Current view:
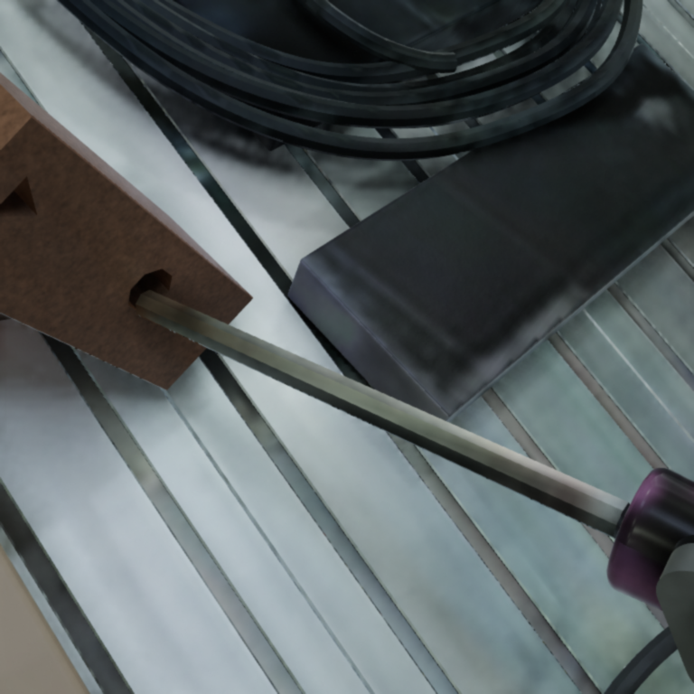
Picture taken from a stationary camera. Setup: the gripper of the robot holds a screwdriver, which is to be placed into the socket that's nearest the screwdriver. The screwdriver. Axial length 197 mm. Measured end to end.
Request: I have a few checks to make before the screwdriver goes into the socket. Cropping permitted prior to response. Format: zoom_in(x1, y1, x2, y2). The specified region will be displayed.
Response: zoom_in(80, 250, 330, 500)
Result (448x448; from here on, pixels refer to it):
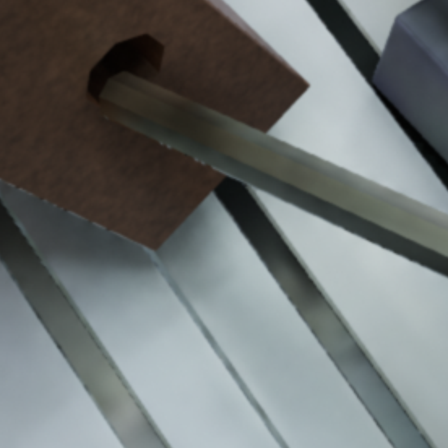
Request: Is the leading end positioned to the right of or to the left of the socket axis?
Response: Left
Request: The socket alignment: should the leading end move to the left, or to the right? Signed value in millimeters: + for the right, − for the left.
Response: 2
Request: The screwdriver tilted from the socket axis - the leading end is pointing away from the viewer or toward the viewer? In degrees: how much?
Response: 9° away
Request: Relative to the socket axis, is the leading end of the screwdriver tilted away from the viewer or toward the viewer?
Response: Away
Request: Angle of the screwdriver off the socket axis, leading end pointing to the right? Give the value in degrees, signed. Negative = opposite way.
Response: -17
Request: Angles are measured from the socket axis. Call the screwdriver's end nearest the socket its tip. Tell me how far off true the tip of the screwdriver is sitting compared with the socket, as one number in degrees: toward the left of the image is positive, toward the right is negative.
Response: 17°
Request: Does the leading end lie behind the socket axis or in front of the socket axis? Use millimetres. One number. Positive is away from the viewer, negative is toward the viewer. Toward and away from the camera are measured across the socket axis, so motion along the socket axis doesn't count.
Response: 1
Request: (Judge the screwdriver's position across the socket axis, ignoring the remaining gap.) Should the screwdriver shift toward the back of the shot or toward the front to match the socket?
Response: Toward the front
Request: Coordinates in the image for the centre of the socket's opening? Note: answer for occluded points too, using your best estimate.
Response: (125, 71)
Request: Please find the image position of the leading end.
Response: (118, 96)
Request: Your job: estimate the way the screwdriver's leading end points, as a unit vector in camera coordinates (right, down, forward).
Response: [-0.81, -0.34, 0.48]
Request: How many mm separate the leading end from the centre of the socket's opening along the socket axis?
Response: 1 mm
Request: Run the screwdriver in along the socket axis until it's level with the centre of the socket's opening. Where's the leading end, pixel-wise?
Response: (111, 89)
